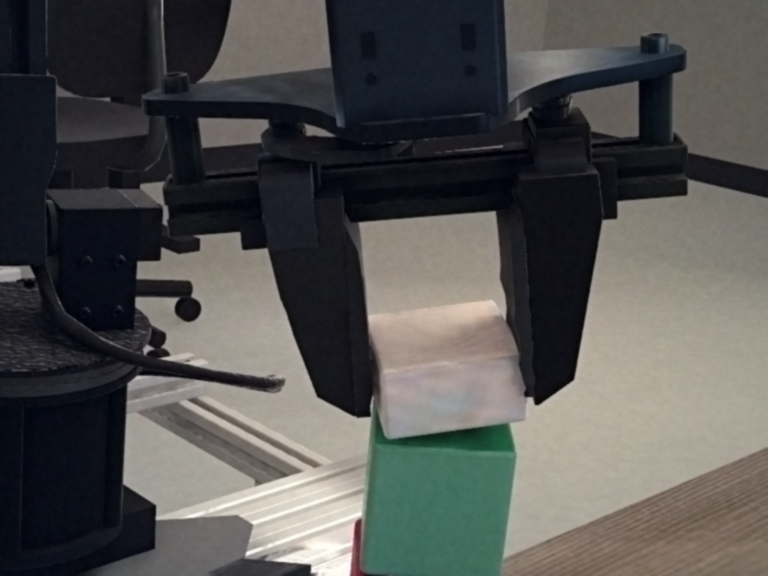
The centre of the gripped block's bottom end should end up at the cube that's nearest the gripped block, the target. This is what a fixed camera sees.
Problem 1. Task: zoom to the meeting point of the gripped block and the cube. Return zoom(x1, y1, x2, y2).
zoom(270, 260, 520, 510)
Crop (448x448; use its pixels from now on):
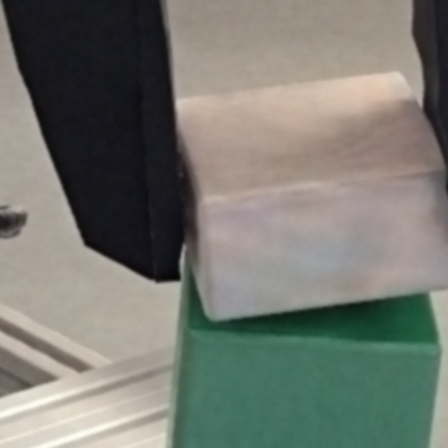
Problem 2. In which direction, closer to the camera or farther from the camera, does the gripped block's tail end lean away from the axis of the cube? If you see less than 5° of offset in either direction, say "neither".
closer
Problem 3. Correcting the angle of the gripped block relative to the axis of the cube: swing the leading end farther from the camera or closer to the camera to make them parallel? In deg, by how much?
closer, 7°
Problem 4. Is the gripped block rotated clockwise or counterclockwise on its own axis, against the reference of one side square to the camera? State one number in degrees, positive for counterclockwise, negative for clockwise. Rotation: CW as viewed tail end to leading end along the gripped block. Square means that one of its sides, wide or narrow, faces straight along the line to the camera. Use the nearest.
9
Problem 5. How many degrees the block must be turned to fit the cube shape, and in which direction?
8° clockwise
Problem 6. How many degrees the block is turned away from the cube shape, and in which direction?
8° counterclockwise
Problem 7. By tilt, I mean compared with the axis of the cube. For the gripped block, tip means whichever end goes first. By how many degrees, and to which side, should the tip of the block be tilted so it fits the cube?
8° to the left
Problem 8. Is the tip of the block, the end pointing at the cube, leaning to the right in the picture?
Yes
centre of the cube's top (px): [309, 287]
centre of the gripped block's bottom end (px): [311, 248]
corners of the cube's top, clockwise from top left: [185, 233], [423, 250], [446, 347], [182, 329]
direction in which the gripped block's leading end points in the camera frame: [0.08, 0.92, 0.38]
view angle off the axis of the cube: 68°
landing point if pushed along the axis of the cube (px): [308, 287]
